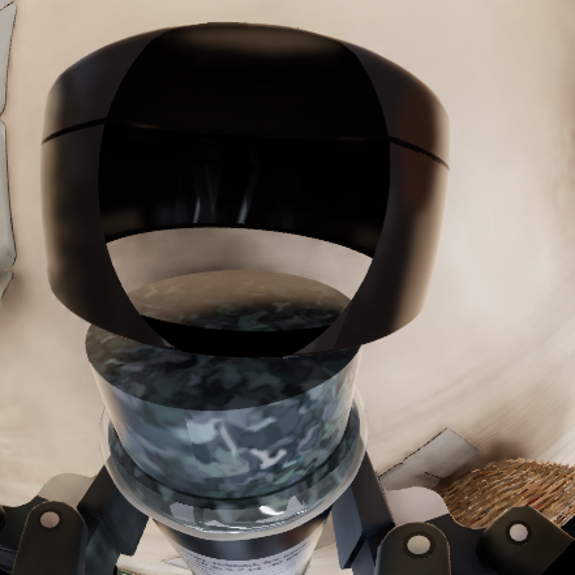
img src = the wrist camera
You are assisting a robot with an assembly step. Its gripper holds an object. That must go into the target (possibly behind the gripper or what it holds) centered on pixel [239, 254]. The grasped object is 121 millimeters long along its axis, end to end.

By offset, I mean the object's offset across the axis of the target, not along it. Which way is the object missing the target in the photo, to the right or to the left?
It's missing it to the left.

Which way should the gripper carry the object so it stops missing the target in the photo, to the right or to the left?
It should carry it to the right.

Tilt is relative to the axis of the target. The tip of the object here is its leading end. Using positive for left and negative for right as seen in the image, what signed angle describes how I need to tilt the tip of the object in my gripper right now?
-6°

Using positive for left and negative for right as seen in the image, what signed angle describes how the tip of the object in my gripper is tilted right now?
6°

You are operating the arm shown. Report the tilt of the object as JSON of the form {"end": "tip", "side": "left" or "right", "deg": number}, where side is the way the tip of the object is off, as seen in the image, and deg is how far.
{"end": "tip", "side": "left", "deg": 6}
